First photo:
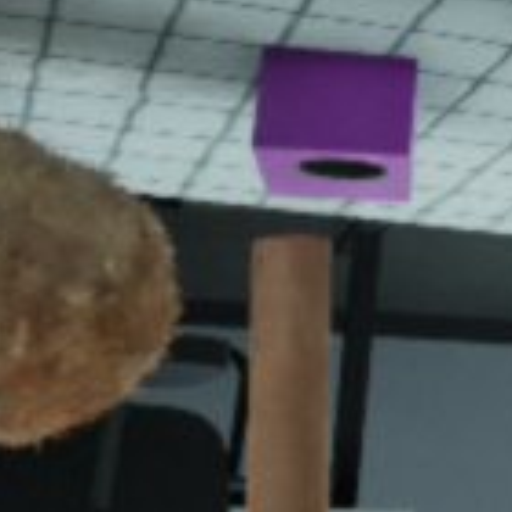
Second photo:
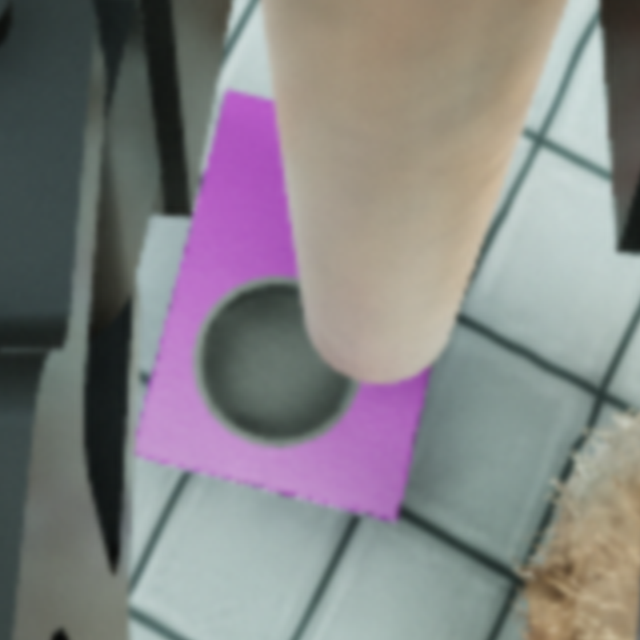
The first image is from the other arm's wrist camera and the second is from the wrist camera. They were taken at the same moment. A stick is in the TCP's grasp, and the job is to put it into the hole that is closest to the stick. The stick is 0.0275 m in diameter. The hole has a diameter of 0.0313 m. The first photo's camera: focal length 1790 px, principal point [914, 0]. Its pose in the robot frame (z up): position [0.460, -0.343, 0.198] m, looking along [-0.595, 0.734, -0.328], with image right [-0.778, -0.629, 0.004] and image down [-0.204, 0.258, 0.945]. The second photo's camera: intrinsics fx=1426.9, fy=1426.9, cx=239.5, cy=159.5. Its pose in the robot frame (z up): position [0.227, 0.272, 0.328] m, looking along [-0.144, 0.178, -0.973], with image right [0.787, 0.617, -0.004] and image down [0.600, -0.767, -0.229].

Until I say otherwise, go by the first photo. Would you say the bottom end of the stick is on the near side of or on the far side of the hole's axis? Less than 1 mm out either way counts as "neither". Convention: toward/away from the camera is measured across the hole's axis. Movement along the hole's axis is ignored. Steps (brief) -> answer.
Leading end at [291, 239], hole at [342, 169]
Gap along the axis ≈ 25.3 mm
Pushed straight in, it lands at [299, 173]
Its miss has a component of 7.4 px to the far side
Scale that way ≈ 0.61 px/mm
Offset = 7.4 / 0.61 = 12.1 mm
So: Far side
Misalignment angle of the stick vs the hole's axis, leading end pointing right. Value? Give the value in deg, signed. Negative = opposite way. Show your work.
Leading end at [291, 239]
50 mm back along its center line: [289, 376]
If it were straight, that would be at [276, 376]
The difference has a component of 13.0 px right
At about 2.9 px/mm, that's 13.0 / 2.9 = 4.5 mm
Its tail end leans asin(4.5 / 50) = 5° that way, so its leading end points left
So: -5
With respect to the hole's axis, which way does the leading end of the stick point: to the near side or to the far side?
Near side
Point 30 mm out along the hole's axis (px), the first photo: [334, 248]
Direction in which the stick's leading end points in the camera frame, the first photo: [-0.07, -0.97, 0.25]
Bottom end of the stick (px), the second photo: [378, 311]
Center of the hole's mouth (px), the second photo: [277, 360]
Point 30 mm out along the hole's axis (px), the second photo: [281, 345]
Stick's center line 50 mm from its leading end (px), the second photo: [385, 243]
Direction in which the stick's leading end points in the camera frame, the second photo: [0.07, 0.31, 0.95]
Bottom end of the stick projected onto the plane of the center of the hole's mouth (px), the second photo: [367, 326]
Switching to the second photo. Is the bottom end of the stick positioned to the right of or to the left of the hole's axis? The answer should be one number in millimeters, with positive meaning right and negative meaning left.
18.3
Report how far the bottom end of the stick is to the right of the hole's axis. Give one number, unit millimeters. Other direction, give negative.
18.3
